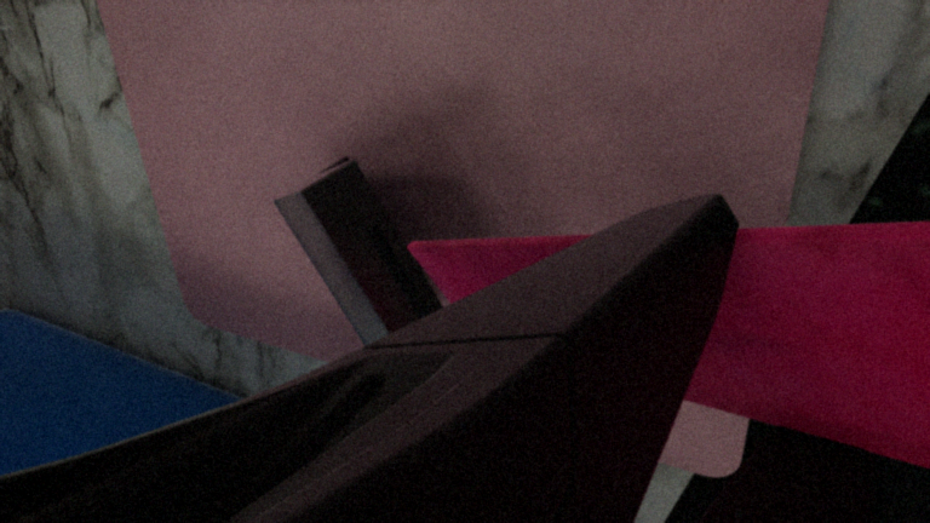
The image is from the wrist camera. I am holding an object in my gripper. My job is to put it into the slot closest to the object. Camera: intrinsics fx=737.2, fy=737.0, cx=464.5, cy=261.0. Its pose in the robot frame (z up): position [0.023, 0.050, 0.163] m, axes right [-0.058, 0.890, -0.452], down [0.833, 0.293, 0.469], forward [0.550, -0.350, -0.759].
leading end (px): (448, 293)
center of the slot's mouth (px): (402, 278)
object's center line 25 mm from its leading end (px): (498, 300)
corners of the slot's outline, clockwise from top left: (364, 231), (377, 223), (438, 324), (426, 332)
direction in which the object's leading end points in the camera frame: [-0.39, -0.01, 0.92]
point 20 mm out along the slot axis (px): (429, 282)
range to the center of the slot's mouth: 18.2 cm
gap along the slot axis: 24.4 mm
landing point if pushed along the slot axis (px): (412, 287)
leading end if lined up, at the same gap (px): (436, 283)
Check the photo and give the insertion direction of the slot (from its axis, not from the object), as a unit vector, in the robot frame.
[0.51, -0.67, -0.54]
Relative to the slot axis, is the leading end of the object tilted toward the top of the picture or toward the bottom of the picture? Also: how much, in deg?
1° down
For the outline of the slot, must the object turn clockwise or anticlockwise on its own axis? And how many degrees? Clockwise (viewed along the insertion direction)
8° clockwise
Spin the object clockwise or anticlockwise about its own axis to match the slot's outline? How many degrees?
8° clockwise
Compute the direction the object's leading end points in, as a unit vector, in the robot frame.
[0.52, -0.67, -0.53]
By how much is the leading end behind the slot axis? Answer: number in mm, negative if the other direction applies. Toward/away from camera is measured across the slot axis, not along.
3.0
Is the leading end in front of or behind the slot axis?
behind
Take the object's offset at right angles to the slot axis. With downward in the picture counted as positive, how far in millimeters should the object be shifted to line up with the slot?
-1.7 mm
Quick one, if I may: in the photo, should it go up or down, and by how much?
Up, 1.7 mm
